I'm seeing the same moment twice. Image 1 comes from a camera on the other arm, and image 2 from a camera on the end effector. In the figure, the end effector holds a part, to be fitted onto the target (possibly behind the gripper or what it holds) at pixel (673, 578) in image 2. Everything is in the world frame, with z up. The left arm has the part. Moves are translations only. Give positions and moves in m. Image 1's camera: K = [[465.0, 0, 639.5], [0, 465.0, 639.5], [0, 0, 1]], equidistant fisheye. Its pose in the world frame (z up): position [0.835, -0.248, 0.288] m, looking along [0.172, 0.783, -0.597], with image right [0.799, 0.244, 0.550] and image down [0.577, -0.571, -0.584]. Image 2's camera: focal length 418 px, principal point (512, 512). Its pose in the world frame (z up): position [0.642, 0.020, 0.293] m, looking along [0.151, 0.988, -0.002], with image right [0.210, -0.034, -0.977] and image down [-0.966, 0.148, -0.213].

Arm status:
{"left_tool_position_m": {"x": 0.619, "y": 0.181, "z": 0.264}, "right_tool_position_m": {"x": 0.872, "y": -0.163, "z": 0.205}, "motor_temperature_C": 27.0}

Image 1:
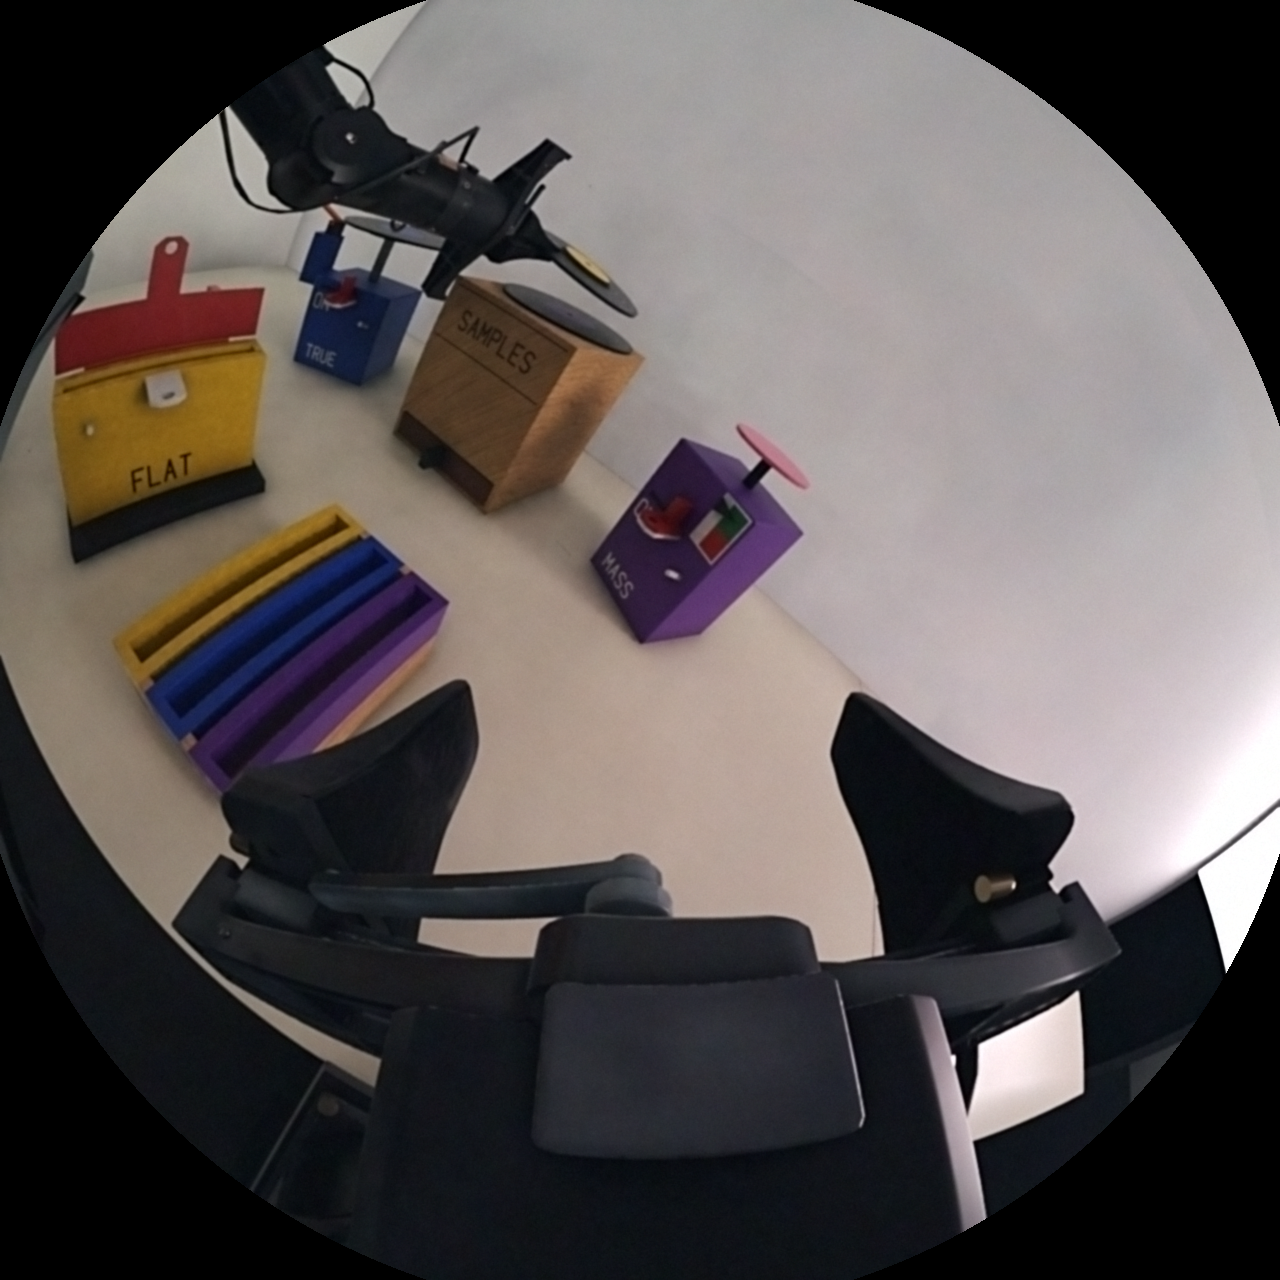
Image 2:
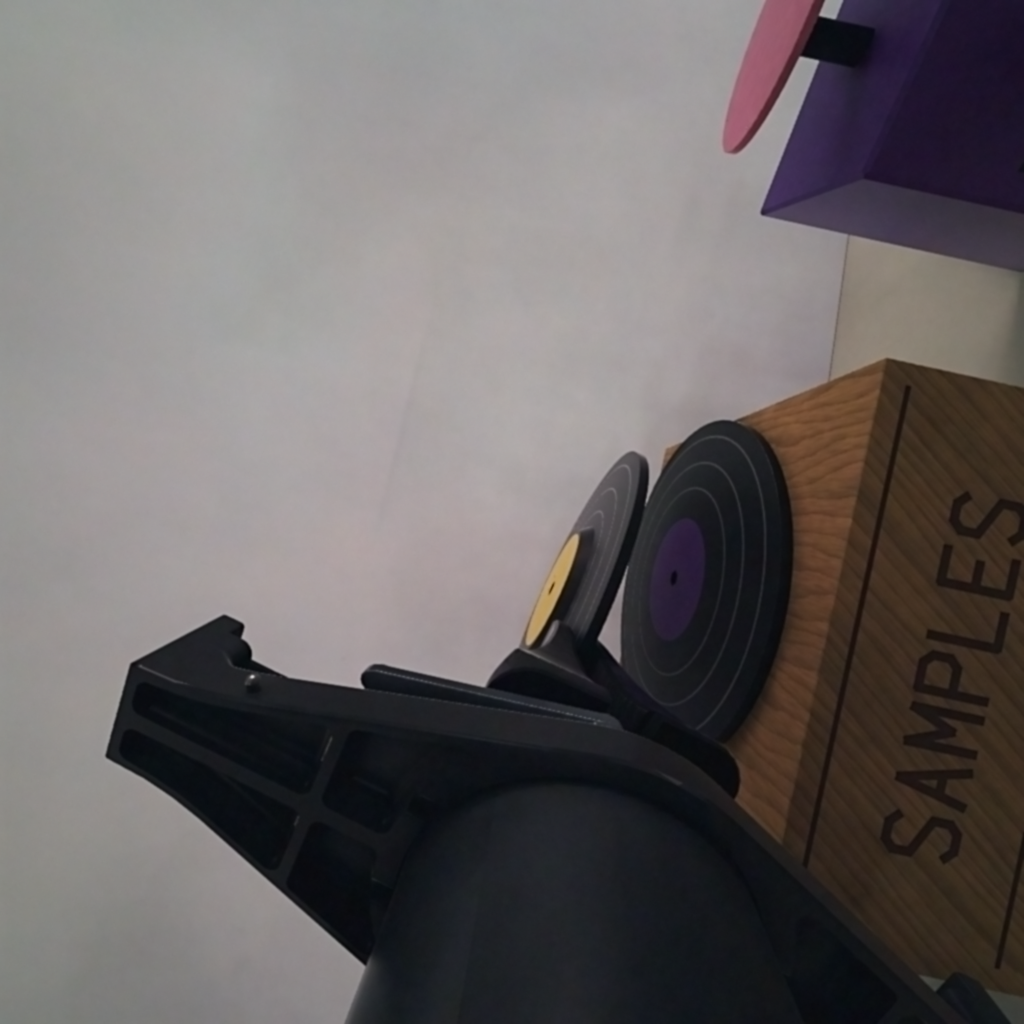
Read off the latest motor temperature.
27.0 C

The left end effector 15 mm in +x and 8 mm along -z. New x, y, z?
{"x": 0.634, "y": 0.181, "z": 0.256}
